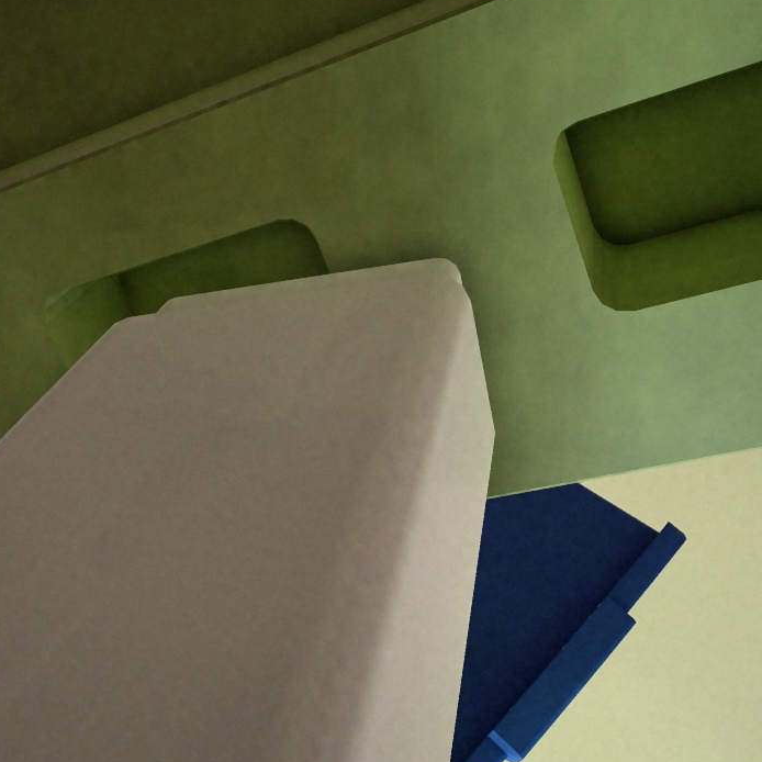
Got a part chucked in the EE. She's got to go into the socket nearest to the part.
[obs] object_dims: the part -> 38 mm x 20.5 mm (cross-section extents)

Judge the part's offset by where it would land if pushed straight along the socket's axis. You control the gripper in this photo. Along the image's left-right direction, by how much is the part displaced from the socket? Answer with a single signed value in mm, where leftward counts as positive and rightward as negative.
-18.3 mm
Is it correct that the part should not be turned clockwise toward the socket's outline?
Yes
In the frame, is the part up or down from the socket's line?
It's up from the line in the frame.
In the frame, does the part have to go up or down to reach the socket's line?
It has to go down in the frame.
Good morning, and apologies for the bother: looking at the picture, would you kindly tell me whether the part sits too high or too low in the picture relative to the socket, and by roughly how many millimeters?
Too high, by 6.6 mm
